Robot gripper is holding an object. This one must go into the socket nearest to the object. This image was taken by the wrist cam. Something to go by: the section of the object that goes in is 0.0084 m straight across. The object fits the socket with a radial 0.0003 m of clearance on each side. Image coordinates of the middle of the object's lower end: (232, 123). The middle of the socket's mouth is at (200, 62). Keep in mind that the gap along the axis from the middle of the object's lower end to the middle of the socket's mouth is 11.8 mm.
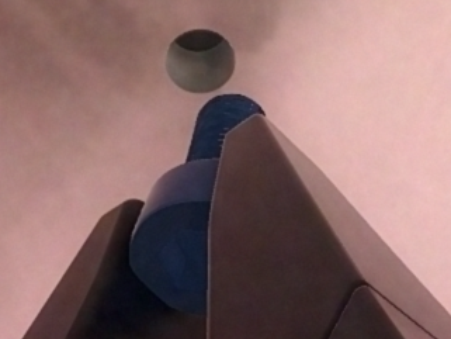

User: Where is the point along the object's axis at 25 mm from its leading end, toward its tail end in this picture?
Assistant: (208, 242)
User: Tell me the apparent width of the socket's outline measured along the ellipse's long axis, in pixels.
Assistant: 69 px
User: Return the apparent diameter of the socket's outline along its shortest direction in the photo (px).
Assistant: 62 px
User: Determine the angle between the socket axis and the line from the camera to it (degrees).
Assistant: 24 degrees
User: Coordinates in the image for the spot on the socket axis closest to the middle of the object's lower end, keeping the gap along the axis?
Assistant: (202, 103)
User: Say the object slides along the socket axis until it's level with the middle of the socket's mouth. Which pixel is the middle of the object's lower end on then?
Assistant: (226, 81)
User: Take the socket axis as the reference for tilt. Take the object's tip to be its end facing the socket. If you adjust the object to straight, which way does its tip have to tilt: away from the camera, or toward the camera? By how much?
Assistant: Toward the camera, 3 degrees
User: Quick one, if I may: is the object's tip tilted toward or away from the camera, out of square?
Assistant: Away
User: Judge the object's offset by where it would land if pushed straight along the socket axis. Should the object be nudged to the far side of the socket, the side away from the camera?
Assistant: No
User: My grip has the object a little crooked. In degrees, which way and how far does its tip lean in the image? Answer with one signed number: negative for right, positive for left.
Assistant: -8°
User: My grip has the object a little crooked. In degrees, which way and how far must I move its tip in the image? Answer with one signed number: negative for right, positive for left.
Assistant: 8°
